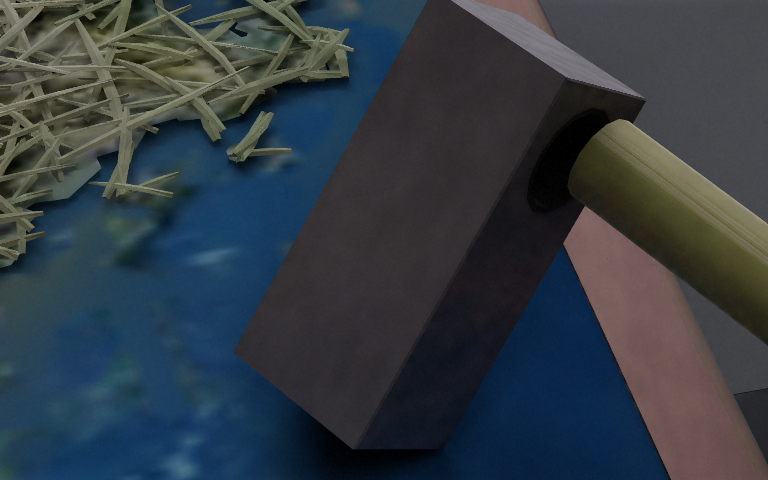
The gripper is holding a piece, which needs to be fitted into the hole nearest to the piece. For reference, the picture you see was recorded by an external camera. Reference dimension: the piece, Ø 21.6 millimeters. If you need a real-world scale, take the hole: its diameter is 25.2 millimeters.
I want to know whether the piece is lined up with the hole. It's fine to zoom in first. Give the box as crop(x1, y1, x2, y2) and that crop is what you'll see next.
crop(448, 50, 768, 370)
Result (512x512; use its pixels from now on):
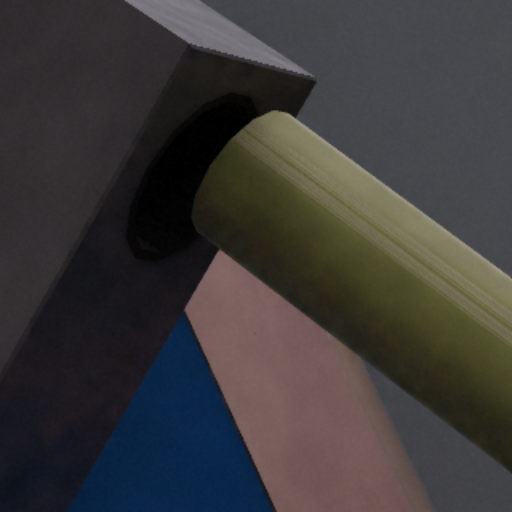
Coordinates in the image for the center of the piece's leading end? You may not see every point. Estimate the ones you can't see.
(242, 172)
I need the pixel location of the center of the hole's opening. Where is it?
(193, 177)
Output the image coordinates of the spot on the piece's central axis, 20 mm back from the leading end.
(345, 249)
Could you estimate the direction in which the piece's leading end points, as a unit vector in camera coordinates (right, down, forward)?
[-0.69, -0.57, 0.45]
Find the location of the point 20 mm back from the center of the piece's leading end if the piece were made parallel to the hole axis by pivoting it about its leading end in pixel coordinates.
(347, 244)
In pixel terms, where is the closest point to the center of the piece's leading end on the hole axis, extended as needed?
(213, 191)
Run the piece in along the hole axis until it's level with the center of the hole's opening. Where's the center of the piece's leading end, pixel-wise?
(222, 159)
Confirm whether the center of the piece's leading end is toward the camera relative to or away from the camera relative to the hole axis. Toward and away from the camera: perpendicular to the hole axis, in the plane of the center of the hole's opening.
away
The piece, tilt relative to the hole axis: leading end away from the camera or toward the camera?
toward
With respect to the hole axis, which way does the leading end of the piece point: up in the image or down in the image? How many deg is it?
up, 2°
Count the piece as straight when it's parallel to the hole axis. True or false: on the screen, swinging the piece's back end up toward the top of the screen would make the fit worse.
False
